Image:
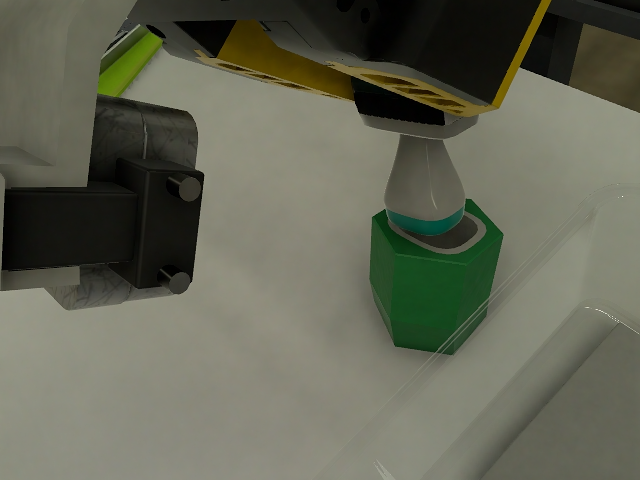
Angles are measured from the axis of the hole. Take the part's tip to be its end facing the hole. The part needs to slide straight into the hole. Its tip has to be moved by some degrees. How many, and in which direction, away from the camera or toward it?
5 degrees, away from the camera.
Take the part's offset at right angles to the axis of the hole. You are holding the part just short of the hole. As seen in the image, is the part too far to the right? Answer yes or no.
No
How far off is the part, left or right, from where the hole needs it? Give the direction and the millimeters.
4.0 mm left
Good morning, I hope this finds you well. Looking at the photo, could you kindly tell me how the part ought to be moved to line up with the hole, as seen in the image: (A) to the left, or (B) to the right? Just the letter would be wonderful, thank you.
B
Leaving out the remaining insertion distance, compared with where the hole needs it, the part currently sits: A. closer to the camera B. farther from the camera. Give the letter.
A
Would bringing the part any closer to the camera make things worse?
Yes
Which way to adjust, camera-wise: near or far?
Far.
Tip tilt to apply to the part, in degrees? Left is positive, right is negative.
+9°
